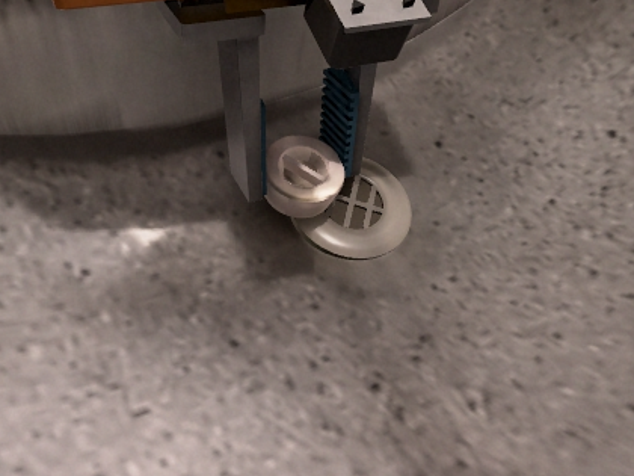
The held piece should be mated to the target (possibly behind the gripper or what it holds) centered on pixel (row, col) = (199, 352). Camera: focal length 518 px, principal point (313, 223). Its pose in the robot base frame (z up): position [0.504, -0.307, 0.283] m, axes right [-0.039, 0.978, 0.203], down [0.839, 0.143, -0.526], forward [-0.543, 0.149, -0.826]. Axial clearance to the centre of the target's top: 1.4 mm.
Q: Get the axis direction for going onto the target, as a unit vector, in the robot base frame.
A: [0.00, 0.00, -1.00]
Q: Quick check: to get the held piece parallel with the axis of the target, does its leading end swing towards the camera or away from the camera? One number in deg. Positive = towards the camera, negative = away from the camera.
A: +1
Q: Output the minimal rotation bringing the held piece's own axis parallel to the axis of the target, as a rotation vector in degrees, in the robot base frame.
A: [0, -1, 0]
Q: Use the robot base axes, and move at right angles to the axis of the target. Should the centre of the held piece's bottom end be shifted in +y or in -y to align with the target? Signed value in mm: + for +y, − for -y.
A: +25.8
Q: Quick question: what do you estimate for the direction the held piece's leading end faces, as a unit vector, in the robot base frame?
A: [-0.02, 0.00, -1.00]
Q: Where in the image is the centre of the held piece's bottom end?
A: (297, 188)
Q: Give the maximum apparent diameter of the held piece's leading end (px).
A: 72 px
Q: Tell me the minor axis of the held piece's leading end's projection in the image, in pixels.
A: 58 px
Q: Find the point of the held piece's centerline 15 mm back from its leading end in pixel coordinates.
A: (303, 168)
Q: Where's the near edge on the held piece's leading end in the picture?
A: (285, 216)
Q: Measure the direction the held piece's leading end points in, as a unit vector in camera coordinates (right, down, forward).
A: [-0.20, 0.51, 0.84]
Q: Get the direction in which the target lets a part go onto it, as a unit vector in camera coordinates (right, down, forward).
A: [-0.20, 0.53, 0.83]
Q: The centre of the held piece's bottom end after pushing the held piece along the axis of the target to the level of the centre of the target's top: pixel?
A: (297, 190)
